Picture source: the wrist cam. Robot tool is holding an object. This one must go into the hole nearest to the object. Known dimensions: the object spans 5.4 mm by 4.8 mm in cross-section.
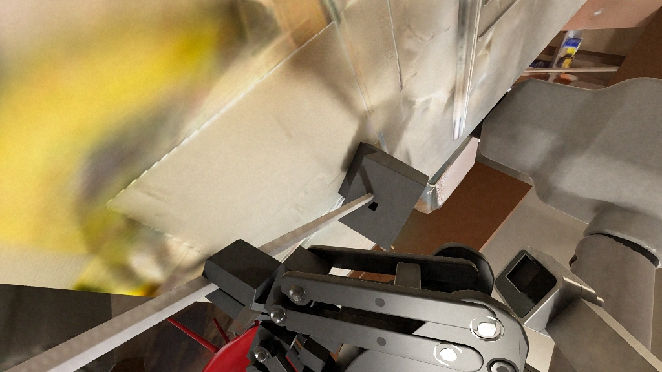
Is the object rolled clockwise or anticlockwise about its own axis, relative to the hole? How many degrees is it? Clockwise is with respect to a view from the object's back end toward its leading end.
Hard to tell from this view: probably between 24° clockwise and 16° anticlockwise. A closer look or another angle would help.
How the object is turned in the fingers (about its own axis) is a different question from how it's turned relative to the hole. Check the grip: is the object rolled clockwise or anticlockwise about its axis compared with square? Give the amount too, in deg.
Unclear from this view: somewhere between 12° clockwise and 28° anticlockwise. I'd look again from closer, or from another side.
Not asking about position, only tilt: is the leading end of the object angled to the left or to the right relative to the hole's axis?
right
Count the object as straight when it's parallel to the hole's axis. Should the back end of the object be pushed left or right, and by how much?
Right, 5°
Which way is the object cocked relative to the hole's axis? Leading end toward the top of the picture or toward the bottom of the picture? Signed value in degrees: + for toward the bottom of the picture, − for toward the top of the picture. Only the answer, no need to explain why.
1
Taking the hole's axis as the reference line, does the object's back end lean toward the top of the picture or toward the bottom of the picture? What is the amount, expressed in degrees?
1° up
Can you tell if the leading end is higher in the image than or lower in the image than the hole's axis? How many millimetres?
9 mm higher
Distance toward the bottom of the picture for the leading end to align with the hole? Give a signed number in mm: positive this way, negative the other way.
9
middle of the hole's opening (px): [372, 205]
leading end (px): [370, 196]
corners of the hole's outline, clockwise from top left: [371, 200], [378, 204], [374, 211], [367, 207]
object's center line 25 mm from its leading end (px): [359, 202]
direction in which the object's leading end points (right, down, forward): [0.49, -0.15, 0.86]
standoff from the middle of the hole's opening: 3 mm
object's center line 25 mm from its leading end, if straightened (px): [361, 203]
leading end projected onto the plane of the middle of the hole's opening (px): [371, 195]
